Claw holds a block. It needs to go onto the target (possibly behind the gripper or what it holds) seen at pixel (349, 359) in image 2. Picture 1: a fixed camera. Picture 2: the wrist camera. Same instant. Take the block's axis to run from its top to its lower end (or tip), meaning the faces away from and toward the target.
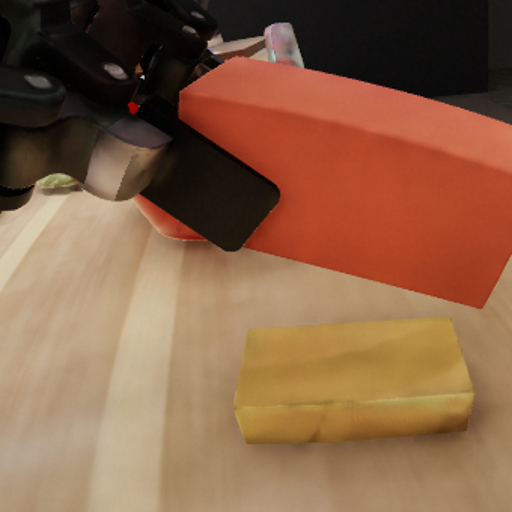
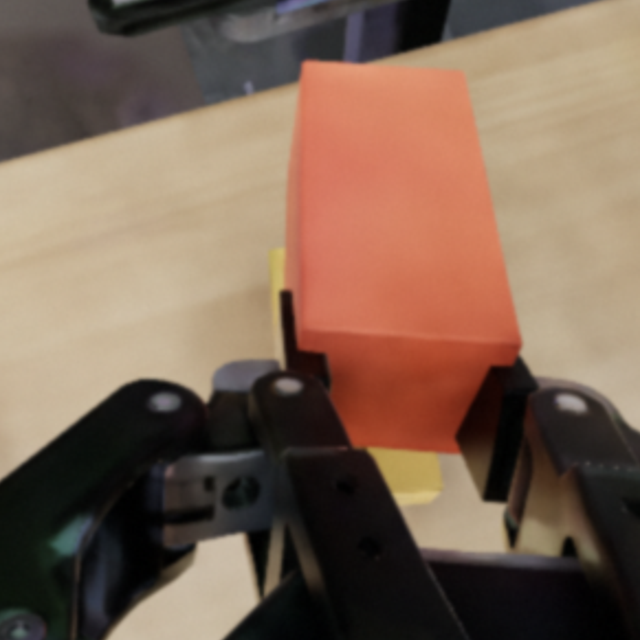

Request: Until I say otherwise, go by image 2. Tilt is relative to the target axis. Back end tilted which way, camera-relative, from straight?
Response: Away from the camera.
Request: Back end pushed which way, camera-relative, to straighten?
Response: Toward the camera.
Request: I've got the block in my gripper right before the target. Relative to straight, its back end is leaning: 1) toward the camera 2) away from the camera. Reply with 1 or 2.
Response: 2
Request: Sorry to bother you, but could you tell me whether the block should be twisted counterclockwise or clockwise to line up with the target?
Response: Counterclockwise
